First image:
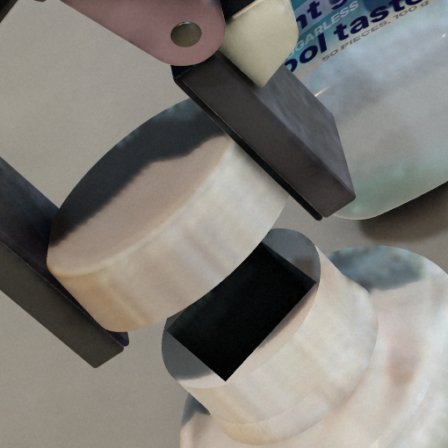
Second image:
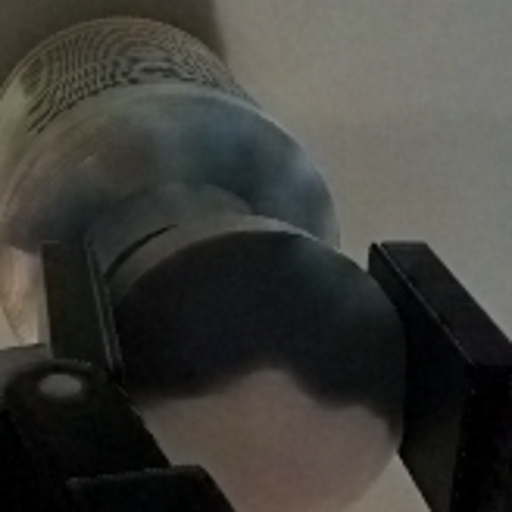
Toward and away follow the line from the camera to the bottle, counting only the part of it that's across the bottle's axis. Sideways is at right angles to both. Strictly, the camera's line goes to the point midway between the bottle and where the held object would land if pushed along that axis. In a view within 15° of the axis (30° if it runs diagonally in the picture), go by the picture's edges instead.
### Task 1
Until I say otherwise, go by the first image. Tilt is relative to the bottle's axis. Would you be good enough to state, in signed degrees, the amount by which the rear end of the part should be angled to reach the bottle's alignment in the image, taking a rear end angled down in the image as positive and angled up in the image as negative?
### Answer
+3°

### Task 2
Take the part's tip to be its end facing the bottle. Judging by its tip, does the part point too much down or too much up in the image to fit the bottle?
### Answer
down

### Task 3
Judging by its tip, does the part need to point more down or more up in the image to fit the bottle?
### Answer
up

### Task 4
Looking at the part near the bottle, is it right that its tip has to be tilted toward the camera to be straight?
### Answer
No

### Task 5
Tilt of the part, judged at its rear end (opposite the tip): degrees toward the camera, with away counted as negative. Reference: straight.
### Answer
-11°

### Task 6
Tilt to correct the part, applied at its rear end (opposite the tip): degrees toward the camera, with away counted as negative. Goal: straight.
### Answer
11°

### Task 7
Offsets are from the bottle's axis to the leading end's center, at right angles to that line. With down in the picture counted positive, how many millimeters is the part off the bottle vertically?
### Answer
-2.4 mm
